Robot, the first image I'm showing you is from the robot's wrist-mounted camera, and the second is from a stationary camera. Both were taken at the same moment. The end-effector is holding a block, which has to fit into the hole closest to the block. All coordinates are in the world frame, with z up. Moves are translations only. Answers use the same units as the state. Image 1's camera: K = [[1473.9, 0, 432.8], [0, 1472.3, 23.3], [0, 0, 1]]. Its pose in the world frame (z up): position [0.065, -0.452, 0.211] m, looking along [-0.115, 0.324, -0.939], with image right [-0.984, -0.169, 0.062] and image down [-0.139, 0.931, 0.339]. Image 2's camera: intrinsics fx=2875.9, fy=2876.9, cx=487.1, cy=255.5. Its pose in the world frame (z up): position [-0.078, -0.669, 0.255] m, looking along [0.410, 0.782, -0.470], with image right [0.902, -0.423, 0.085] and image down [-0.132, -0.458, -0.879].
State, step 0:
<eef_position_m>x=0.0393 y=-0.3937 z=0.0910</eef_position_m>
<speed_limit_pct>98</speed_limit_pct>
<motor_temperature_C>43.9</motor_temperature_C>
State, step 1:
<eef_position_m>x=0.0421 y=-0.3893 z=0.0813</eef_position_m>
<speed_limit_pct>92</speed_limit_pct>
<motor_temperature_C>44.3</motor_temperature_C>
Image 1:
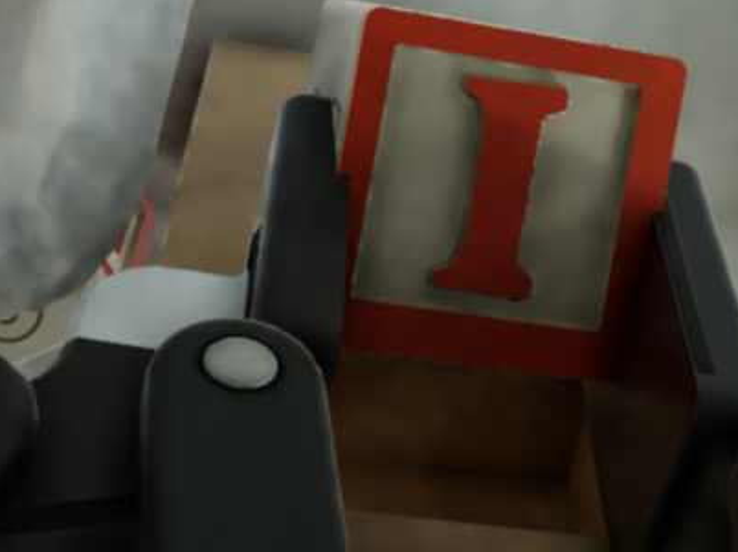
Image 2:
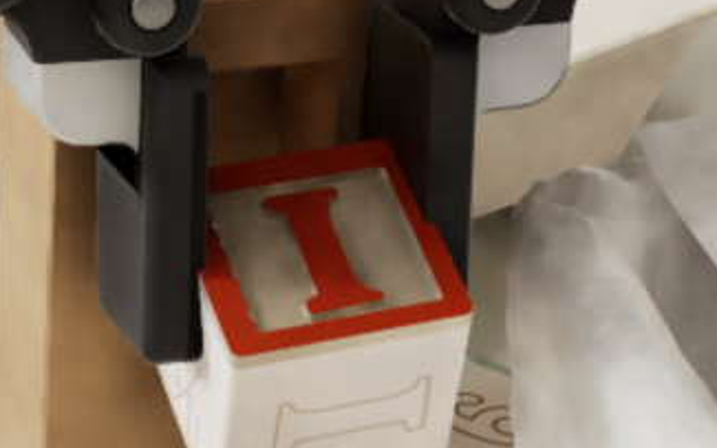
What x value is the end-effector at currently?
0.0421
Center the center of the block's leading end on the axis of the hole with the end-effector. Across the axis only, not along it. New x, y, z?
x=0.0379 y=-0.3893 z=0.0867
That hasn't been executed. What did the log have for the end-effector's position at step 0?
x=0.0393 y=-0.3937 z=0.0910
